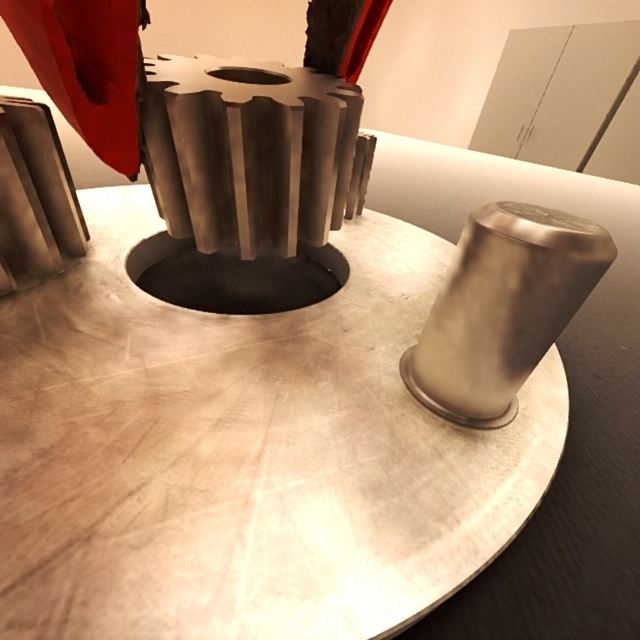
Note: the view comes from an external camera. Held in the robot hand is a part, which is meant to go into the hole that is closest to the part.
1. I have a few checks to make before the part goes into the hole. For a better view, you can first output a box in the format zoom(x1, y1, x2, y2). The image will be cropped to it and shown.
zoom(100, 0, 490, 390)
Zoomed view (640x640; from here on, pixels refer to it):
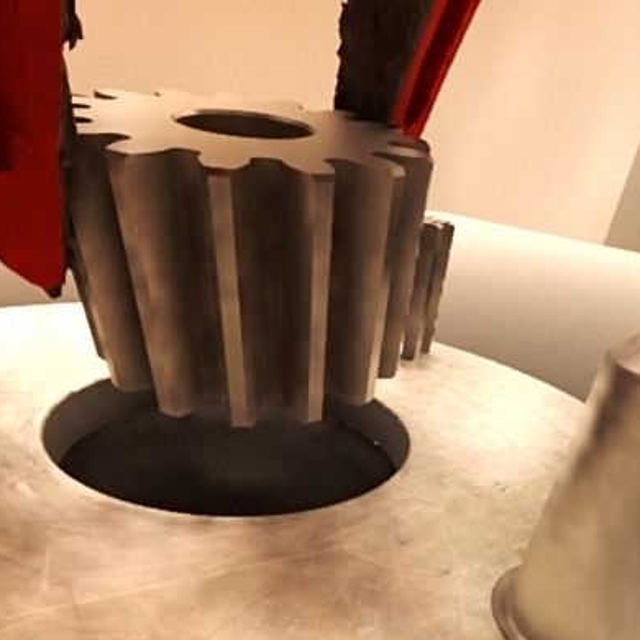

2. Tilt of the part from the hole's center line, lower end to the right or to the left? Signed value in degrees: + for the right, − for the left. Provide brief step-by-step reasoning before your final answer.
Lower end at (256, 343)
20 mm back along its center line: (248, 183)
If it were straight, that would be at (257, 179)
The difference has a component of 9.5 px to the left
At about 8.55 px/mm, that's 9.5 / 8.55 = 1.1 mm
Its rear end leans asin(1.1 / 20) = 3° that way, so its lower end points to the right
Final answer: +3

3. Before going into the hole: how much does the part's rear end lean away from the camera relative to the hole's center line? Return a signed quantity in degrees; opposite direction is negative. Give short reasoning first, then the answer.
If it were straight, the part would be seen about 74° from end-on
It's seen about 63° from end-on
Its rear end leans 74 - 63 = 11° nearer to the camera, so its lower end points further from the camera
Final answer: -11

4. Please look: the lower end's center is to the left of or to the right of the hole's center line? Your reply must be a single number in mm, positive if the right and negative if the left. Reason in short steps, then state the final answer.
Lower end at (256, 343), hole at (239, 418)
Gap along the axis ≈ 9.5 mm
Pushed straight in, it lands at (255, 405)
Its miss has a component of 15.9 px to the right
Scale that way ≈ 6.71 px/mm
Offset = 15.9 / 6.71 = 2.4 mm
Final answer: +2.4

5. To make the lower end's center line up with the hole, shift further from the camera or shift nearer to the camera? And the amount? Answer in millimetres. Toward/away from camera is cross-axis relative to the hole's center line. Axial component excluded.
nearer, 5.3 mm

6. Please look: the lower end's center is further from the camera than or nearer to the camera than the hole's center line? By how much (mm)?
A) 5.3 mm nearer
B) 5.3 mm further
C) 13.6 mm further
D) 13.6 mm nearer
B
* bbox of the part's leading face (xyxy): [99, 284, 397, 429]
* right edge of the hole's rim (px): (404, 425)
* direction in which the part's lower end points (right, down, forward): [-0.10, 0.69, 0.72]
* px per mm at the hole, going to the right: 6.9
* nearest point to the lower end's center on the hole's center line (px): (239, 353)
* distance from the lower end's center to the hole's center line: 5.8 mm
